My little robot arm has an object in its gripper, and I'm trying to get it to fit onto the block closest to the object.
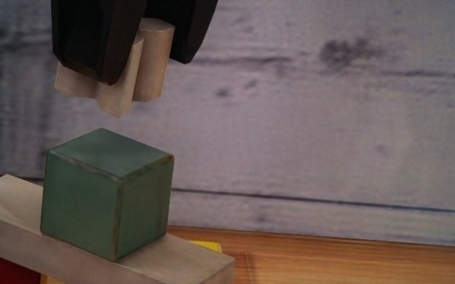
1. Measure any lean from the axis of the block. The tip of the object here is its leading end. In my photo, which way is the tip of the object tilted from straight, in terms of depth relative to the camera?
Away from the camera
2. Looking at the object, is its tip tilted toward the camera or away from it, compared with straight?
away
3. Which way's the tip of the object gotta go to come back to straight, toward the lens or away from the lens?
Toward
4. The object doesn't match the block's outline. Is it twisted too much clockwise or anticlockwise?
anticlockwise
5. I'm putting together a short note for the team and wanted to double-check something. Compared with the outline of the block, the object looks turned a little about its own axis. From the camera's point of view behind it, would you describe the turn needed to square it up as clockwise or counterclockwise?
Clockwise
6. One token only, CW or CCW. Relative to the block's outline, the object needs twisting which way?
CW
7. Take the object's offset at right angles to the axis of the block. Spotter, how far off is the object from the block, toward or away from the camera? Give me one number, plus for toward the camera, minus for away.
-2 mm
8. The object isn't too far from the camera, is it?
Yes, it is.
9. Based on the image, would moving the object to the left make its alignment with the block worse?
Yes
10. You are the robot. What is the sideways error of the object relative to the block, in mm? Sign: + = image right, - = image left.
-3 mm
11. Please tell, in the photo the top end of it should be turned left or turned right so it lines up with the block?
left
